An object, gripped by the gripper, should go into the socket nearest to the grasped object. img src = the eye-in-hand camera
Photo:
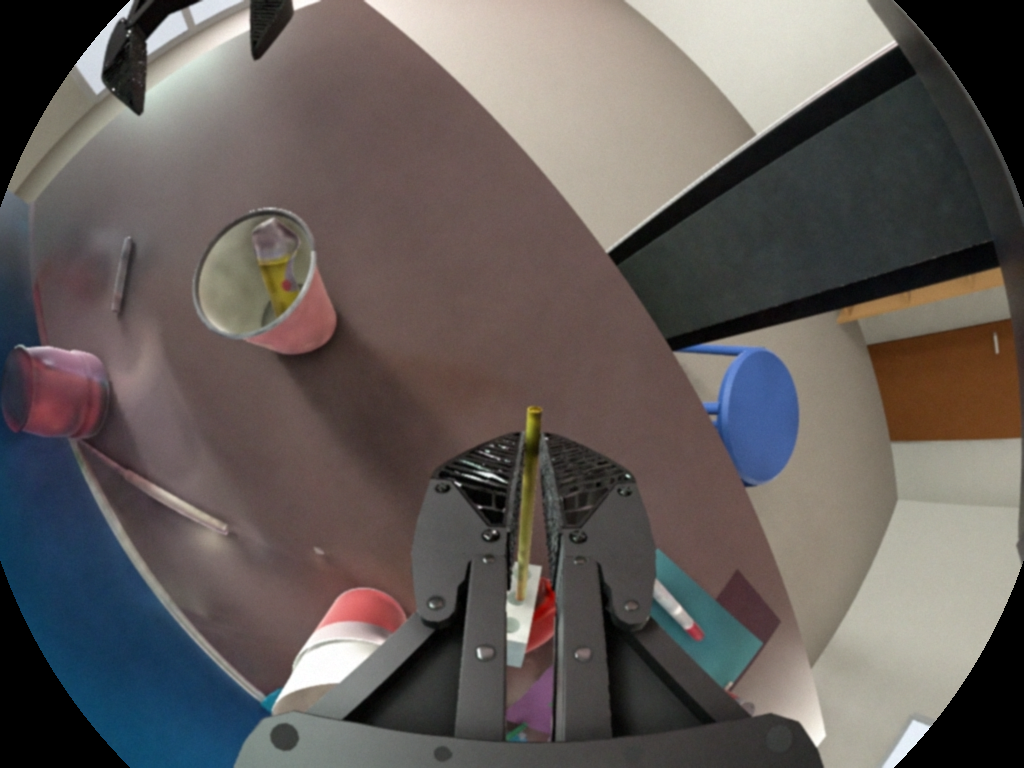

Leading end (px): [520, 597]
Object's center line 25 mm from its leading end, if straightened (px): [525, 571]

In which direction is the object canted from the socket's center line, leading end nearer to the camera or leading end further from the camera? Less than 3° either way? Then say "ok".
ok
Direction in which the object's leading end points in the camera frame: [-0.03, 0.93, 0.37]
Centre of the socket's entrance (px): [516, 598]
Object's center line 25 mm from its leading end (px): [522, 572]

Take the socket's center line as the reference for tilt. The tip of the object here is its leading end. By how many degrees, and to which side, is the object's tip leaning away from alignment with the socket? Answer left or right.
3 degrees, right

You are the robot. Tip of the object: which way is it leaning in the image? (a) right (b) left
a
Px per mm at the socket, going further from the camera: 1.3
